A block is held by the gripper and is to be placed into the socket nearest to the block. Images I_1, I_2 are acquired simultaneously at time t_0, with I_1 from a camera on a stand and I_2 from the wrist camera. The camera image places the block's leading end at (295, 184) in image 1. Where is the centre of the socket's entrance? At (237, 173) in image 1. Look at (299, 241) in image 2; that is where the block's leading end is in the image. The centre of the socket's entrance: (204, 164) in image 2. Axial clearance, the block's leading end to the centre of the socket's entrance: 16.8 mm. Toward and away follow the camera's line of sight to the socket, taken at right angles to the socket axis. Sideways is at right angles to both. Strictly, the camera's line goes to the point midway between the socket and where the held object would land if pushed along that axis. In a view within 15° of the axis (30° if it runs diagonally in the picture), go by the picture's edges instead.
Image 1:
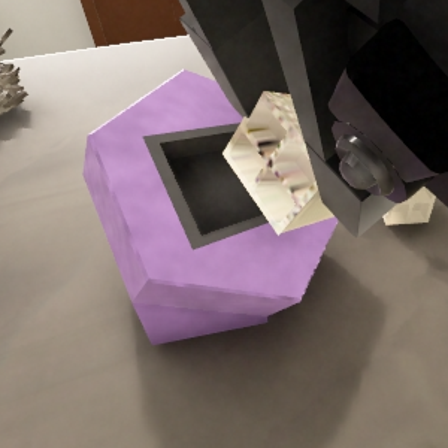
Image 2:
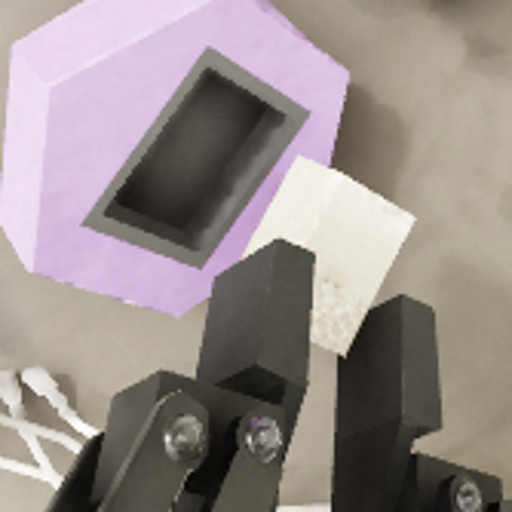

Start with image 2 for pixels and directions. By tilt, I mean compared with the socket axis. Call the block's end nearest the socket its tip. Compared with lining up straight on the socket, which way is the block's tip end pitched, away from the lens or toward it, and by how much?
Away from the lens, 13°

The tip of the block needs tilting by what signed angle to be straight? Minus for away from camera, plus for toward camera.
+13°

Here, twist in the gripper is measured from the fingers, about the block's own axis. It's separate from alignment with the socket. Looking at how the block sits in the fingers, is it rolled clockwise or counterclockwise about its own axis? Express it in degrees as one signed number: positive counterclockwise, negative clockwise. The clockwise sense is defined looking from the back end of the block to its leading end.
-1

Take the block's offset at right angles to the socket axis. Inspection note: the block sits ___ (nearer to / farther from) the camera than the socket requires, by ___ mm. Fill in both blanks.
Farther from, 11.9 mm

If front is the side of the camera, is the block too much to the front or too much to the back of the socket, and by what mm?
Too much to the back, 11.9 mm.

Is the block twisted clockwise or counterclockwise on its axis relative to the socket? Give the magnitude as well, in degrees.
0°

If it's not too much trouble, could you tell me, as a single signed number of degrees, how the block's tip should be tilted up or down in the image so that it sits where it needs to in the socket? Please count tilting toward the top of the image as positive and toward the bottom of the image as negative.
+8°

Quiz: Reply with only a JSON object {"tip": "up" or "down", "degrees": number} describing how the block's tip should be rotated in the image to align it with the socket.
{"tip": "up", "degrees": 8}
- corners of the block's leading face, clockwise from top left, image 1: (222, 153), (308, 149), (358, 210), (278, 235)
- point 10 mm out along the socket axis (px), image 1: (255, 149)
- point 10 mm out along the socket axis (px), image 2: (232, 193)
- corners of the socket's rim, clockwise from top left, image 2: (207, 65), (295, 120), (201, 253), (101, 214)
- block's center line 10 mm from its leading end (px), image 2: (331, 259)
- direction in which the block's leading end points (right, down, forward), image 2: [-0.59, -0.15, 0.79]
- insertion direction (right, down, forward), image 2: [-0.61, -0.40, 0.69]
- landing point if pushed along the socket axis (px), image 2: (249, 193)
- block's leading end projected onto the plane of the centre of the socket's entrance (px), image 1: (257, 220)
